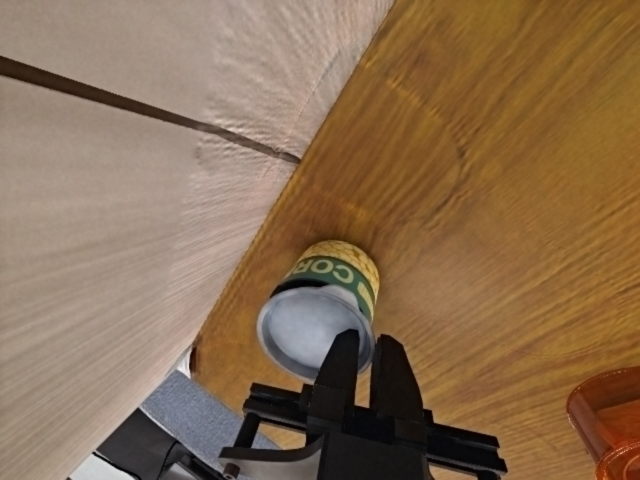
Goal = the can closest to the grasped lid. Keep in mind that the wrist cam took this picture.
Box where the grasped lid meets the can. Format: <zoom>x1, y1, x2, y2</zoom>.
<zoom>180, 210, 410, 440</zoom>
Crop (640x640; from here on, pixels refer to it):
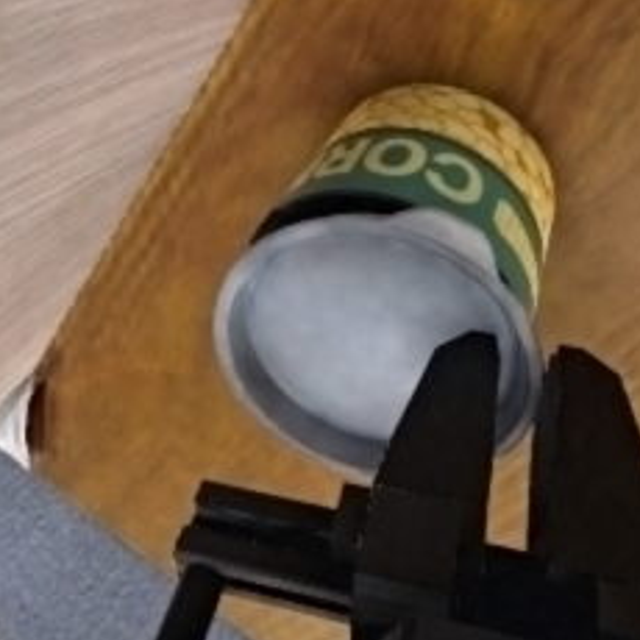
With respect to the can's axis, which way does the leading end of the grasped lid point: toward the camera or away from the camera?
Away
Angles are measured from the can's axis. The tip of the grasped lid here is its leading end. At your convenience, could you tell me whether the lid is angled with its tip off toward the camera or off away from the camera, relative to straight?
Away
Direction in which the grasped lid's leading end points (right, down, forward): [0.20, -0.39, 0.90]
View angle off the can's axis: 46°
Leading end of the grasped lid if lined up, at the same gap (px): (367, 337)
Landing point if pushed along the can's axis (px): (389, 313)
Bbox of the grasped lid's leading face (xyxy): [245, 211, 525, 438]
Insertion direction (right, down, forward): [0.30, -0.40, 0.86]
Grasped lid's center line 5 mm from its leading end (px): (375, 350)
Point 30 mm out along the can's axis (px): (323, 429)
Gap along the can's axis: 6.3 mm
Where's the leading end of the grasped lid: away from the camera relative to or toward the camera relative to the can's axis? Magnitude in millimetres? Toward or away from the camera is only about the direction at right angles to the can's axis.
Toward, 2.9 mm
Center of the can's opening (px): (376, 317)
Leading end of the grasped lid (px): (380, 333)
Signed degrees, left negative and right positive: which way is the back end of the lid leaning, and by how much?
+5°
